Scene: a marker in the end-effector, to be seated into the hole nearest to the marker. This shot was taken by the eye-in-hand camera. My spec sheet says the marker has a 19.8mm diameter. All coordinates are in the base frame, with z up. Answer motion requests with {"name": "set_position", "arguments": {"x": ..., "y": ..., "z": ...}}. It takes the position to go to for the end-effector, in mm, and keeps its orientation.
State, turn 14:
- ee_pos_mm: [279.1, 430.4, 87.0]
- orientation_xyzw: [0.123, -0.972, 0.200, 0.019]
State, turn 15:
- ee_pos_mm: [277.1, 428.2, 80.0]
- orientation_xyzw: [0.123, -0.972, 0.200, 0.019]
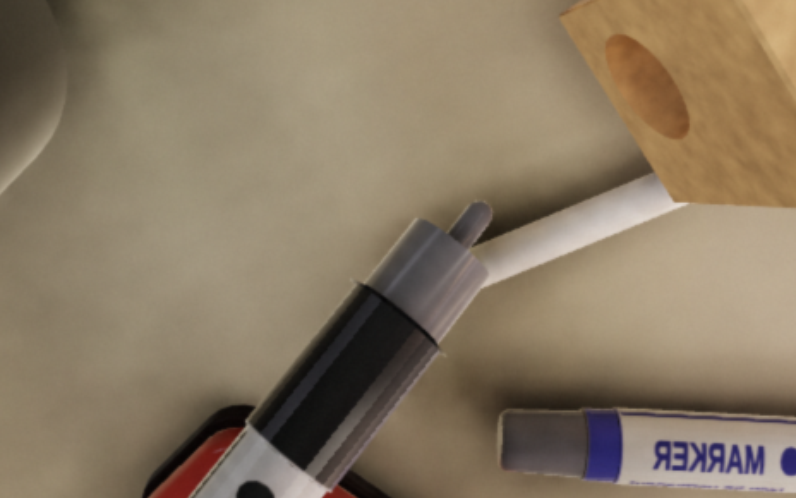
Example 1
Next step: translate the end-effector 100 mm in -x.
{"name": "set_position", "arguments": {"x": 177.1, "y": 428.2, "z": 80.0}}
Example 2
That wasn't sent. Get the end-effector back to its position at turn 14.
{"name": "set_position", "arguments": {"x": 279.1, "y": 430.4, "z": 87.0}}
